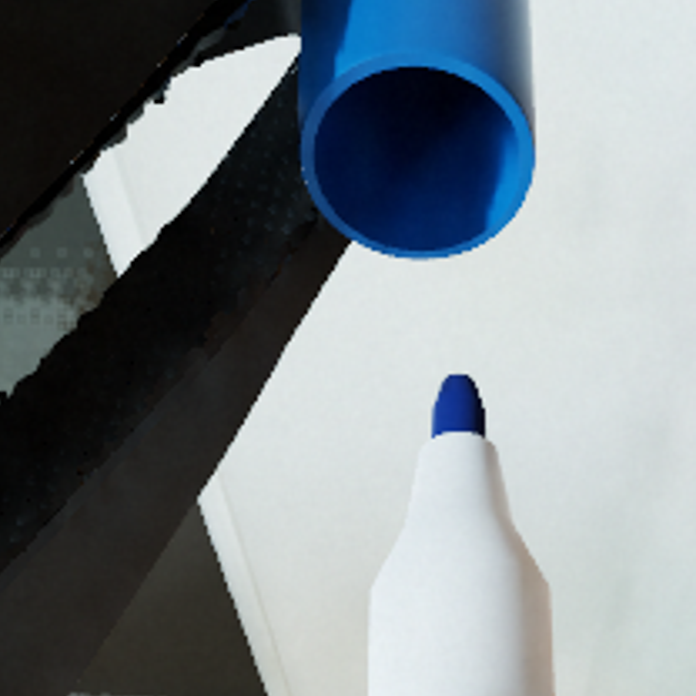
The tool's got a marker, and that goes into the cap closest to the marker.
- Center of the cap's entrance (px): (418, 169)
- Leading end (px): (458, 376)
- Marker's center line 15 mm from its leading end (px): (460, 564)
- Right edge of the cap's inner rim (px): (522, 169)
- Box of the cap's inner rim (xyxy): [313, 68, 521, 250]
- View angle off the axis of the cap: 45°
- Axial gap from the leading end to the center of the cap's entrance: 8 mm
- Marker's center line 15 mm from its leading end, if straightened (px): (461, 566)
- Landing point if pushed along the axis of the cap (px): (456, 280)
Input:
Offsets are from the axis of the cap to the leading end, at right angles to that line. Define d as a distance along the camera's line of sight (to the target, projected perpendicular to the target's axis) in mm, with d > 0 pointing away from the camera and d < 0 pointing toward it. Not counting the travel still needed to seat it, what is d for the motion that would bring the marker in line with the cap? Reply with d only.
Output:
-10
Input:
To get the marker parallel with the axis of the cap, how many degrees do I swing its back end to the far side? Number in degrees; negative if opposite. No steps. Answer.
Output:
1
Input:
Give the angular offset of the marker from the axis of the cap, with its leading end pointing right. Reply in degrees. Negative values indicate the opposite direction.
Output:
0
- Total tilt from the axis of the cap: 1°
